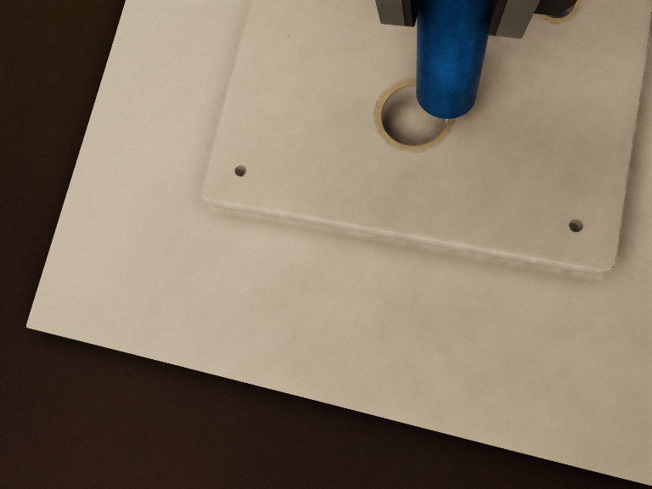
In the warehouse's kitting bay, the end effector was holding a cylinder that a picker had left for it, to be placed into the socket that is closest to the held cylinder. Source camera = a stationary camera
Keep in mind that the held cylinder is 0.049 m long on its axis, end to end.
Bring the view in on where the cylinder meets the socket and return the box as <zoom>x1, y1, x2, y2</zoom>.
<zoom>340, 0, 590, 250</zoom>
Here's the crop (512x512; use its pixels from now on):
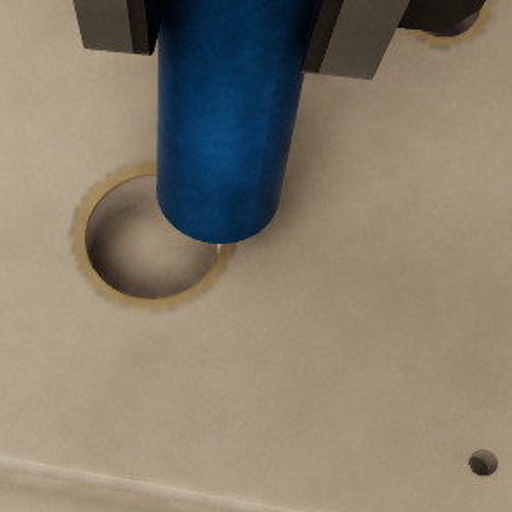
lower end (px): [217, 194]
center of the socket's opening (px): [153, 234]
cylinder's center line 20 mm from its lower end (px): [228, 91]
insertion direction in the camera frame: [0.16, 0.19, 0.97]
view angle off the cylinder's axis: 34°
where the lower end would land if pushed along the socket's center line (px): [216, 204]
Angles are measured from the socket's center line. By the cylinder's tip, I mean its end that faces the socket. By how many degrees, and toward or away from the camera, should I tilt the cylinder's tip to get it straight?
7 degrees, away from the camera.
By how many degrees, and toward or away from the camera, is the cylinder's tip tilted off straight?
7 degrees, toward the camera.
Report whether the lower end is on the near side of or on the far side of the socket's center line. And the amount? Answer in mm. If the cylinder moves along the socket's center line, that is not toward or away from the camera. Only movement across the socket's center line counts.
4.5 mm to the far side
